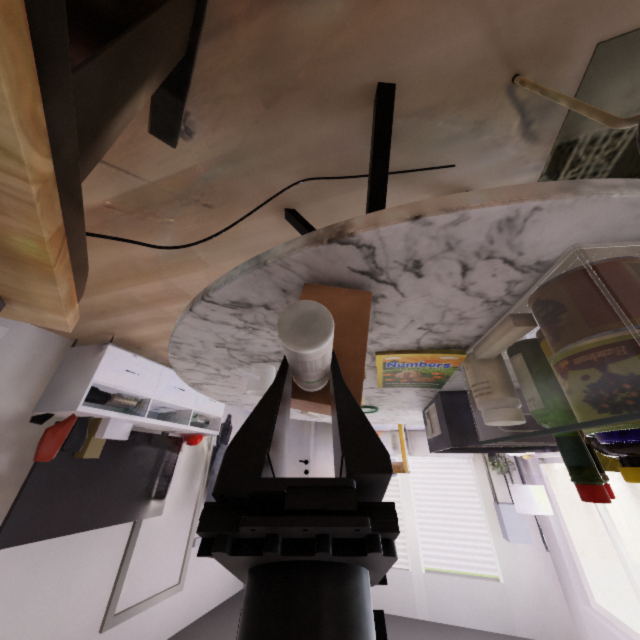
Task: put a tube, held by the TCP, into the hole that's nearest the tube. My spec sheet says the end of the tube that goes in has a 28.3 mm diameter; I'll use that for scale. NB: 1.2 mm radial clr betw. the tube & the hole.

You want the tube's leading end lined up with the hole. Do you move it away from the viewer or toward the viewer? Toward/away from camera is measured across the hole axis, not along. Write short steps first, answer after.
Leading end at (311, 373), hole at (311, 372)
Gap along the axis ≈ 6.2 mm
Pushed straight in, it lands at (312, 375)
Its miss has a component of 3.4 px toward the viewer
Scale that way ≈ 1.21 px/mm
Offset = 3.4 / 1.21 = 2.8 mm
Answer: away
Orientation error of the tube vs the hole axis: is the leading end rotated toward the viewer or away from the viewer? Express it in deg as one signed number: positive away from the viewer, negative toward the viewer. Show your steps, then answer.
If it were straight, the tube would be seen about 19° from end-on
It's seen about 17° from end-on
Its back end leans 19 - 17 = 2° toward the viewer, so its leading end points away from the viewer
Answer: 2
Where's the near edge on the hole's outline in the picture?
(314, 391)
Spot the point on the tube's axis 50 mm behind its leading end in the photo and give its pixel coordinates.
(308, 348)
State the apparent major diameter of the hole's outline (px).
39 px
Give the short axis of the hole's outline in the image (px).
37 px
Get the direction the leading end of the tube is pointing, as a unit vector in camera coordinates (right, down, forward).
[0.01, 0.49, 0.87]
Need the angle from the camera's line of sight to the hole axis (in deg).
19°
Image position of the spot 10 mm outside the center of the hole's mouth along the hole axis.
(310, 368)
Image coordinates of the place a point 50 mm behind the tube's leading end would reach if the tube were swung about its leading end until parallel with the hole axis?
(307, 346)
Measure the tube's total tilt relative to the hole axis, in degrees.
2°
